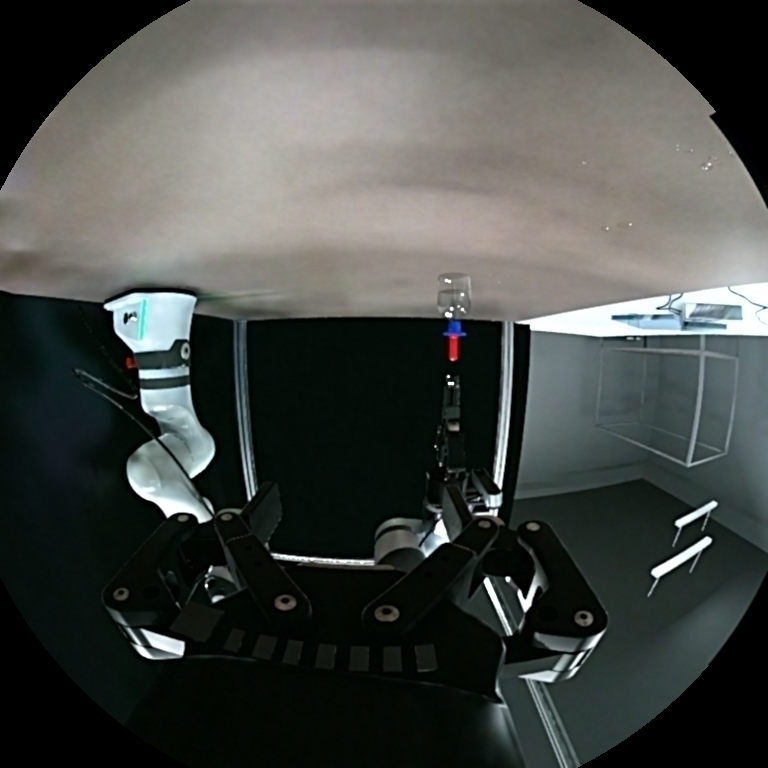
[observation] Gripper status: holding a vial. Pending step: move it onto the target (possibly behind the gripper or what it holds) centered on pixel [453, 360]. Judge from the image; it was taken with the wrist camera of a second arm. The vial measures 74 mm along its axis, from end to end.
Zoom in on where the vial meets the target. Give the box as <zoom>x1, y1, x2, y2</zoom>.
<zoom>410, 320, 510, 420</zoom>
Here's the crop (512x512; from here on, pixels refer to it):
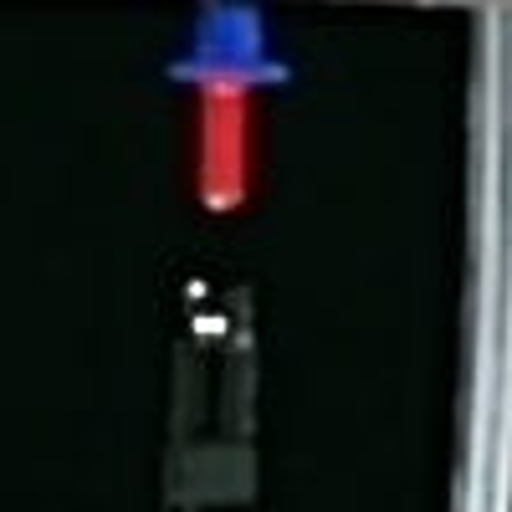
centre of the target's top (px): (221, 205)
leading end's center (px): (217, 287)
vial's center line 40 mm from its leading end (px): (213, 406)
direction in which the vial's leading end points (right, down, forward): [0.01, -0.99, -0.11]
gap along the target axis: 27.2 mm
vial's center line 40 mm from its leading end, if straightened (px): (213, 406)
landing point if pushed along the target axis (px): (219, 205)
